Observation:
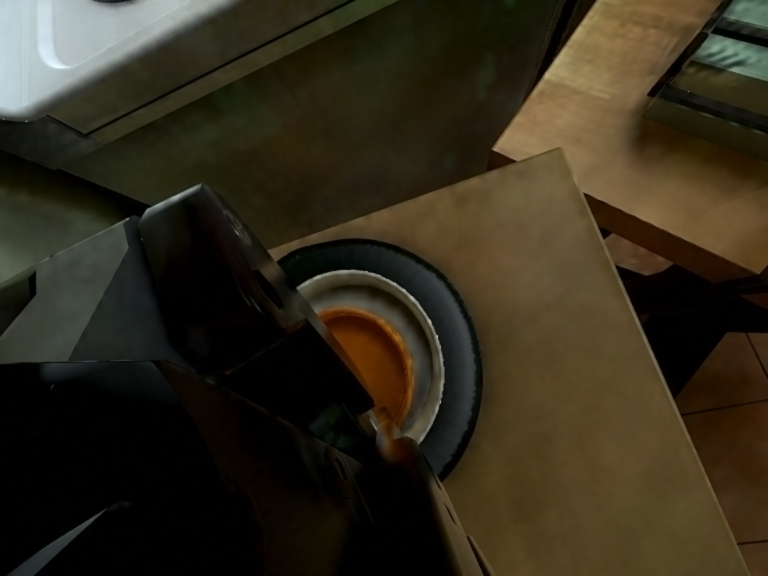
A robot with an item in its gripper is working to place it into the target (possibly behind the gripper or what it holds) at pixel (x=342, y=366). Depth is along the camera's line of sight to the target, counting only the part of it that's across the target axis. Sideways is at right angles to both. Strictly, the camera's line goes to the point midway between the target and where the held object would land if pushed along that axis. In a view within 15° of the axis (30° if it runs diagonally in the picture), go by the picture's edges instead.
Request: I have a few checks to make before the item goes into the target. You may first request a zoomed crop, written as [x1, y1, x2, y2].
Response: [70, 136, 510, 576]
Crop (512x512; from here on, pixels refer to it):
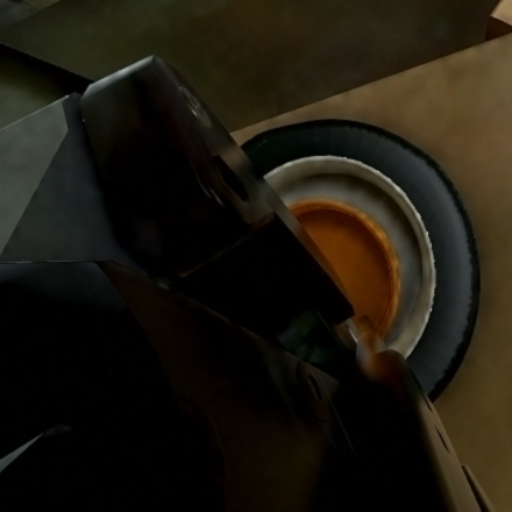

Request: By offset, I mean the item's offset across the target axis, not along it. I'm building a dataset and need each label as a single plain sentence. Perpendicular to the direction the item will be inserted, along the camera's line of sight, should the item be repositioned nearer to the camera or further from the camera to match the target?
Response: It should be repositioned further from the camera.

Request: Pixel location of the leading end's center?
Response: (326,277)

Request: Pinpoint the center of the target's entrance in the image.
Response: (316,268)

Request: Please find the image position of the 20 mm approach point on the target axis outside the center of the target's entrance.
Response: (295,277)

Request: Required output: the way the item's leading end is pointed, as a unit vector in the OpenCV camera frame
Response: [0.24, 0.12, 0.96]

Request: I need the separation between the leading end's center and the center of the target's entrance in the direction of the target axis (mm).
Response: 4.6 mm

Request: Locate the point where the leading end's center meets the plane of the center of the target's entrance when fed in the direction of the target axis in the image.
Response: (330,275)

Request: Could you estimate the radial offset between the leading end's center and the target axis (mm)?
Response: 6.4 mm
